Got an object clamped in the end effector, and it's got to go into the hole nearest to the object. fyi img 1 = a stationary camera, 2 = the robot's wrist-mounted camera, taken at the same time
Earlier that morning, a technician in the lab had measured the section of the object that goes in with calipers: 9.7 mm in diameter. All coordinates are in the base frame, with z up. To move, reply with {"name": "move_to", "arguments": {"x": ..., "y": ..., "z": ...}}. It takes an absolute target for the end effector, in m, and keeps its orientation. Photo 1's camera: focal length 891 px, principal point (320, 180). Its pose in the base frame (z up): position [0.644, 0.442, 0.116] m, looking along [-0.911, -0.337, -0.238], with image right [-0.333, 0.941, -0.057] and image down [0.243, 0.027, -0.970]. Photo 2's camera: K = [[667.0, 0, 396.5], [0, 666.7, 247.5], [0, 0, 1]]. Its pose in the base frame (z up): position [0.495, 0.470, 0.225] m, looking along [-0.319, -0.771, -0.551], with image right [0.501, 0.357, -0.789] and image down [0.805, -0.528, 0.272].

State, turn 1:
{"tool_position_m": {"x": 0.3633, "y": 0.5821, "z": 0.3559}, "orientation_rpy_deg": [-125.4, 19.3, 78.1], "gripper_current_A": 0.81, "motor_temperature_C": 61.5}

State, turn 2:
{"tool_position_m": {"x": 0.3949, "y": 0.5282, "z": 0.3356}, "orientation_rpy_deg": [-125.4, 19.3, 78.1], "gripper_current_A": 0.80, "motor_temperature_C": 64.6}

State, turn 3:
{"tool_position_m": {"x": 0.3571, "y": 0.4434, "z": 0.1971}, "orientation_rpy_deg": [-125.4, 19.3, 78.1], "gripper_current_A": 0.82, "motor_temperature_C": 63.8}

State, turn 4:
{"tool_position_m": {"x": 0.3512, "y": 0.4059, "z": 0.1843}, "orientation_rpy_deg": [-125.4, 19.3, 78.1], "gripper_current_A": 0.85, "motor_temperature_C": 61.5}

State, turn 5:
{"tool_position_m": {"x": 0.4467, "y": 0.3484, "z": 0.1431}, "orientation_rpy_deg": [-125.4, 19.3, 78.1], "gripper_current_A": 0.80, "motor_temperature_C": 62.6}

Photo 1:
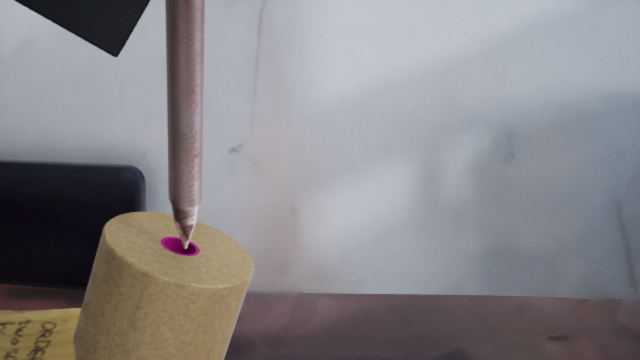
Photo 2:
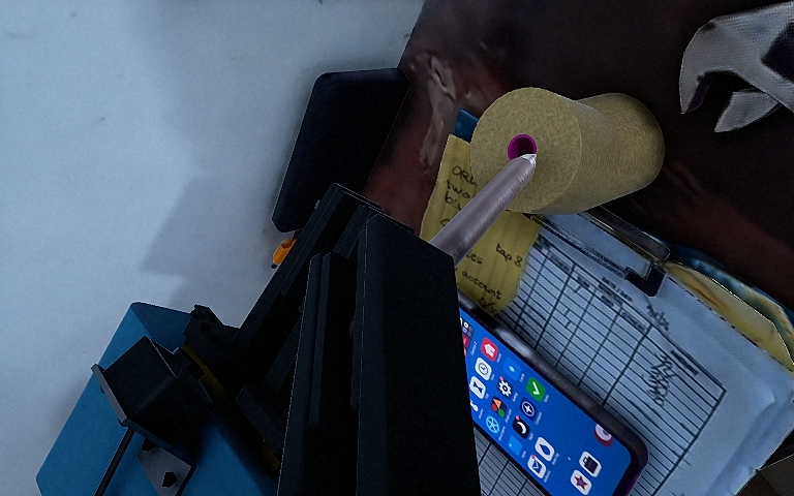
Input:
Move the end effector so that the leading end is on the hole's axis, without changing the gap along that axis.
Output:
{"name": "move_to", "arguments": {"x": 0.4400, "y": 0.3442, "z": 0.1444}}

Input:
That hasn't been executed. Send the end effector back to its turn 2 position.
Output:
{"name": "move_to", "arguments": {"x": 0.3949, "y": 0.5282, "z": 0.3356}}

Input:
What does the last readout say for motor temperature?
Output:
62.6 C
